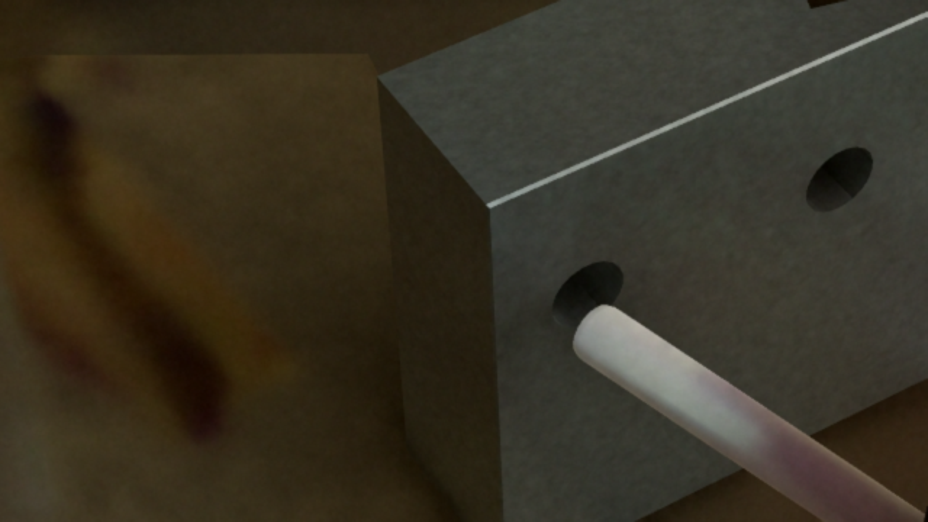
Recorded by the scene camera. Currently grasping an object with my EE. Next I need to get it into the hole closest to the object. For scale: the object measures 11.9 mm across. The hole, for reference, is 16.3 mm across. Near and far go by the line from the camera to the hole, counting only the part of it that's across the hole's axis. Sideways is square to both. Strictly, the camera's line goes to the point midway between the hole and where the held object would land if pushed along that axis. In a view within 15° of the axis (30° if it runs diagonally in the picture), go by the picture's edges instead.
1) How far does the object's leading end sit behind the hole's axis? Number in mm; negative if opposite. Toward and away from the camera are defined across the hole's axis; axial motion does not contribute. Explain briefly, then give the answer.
Leading end at (590, 328), hole at (587, 294)
Gap along the axis ≈ 10.4 mm
Pushed straight in, it lands at (561, 295)
Its miss has a component of 16.5 px toward the viewer
Scale that way ≈ 3.04 px/mm
Offset = 16.5 / 3.04 = 5.4 mm
So: -5.4
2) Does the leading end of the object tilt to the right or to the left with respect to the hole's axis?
left
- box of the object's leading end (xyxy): [569, 302, 610, 353]
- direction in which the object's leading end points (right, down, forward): [-0.70, -0.47, 0.54]
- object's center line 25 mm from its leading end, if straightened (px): (661, 411)
